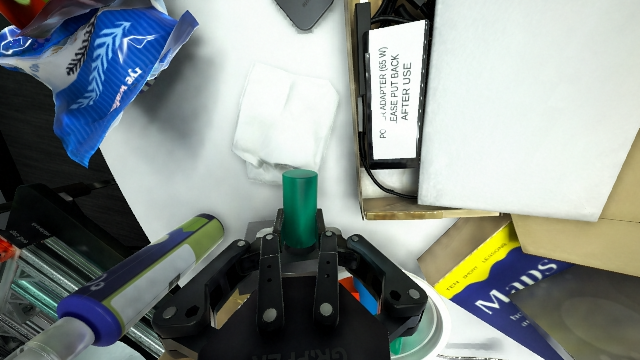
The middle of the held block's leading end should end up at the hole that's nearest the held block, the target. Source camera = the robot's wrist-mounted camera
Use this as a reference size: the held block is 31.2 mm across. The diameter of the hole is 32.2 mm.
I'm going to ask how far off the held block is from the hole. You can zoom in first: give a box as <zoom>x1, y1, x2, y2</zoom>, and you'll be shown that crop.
<zoom>230, 150, 370, 290</zoom>
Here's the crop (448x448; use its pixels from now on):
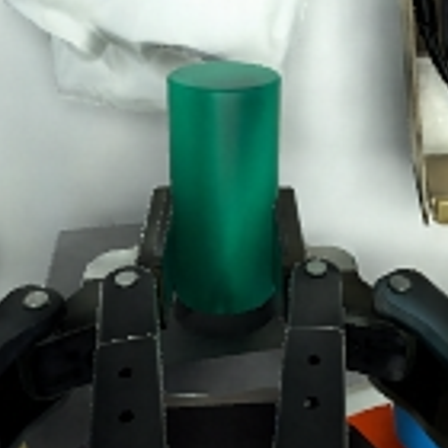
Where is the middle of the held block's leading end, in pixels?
(225, 284)
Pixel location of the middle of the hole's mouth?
(225, 303)
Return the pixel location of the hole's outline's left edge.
(172, 306)
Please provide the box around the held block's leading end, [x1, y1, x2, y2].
[173, 256, 276, 316]
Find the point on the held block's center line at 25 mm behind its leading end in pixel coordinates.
(225, 210)
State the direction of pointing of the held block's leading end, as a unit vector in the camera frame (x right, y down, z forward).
[-0.02, 0.96, 0.29]
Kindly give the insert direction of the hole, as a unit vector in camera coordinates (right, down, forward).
[-0.02, 0.96, 0.29]
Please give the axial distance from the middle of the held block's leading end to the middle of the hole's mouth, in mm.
7
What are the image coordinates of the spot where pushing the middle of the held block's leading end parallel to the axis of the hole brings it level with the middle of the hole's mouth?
(225, 303)
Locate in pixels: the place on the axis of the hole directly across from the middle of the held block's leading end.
(225, 284)
